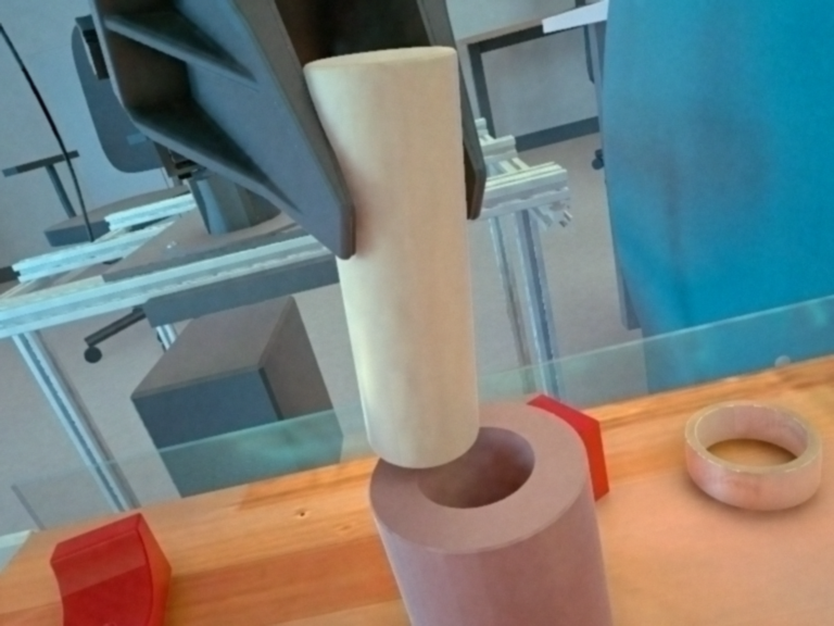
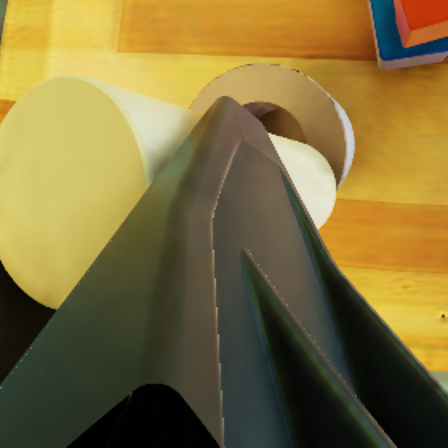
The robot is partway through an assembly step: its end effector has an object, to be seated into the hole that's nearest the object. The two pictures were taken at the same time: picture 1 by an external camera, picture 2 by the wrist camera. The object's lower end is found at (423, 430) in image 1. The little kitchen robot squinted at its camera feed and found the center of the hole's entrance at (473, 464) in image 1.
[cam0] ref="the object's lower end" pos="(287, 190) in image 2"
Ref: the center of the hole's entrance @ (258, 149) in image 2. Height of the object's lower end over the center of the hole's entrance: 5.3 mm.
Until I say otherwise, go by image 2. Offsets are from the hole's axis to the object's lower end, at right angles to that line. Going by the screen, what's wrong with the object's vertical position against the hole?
It's low
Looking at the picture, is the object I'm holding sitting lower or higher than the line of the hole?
lower
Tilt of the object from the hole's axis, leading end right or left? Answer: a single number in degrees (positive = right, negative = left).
+8
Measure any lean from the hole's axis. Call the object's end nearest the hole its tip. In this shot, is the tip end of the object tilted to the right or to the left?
It's tilted to the right.
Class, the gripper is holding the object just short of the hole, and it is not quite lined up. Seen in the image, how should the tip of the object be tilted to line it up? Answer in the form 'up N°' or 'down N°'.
up 6°
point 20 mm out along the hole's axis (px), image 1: (456, 395)
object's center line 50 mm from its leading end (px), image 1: (402, 250)
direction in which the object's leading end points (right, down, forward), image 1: [0.10, 0.88, 0.47]
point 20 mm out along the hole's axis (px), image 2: (240, 152)
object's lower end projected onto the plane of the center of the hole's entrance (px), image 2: (290, 188)
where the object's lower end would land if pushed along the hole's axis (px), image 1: (428, 446)
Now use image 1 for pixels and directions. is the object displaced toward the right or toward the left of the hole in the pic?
toward the left
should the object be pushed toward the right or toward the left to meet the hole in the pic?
toward the right
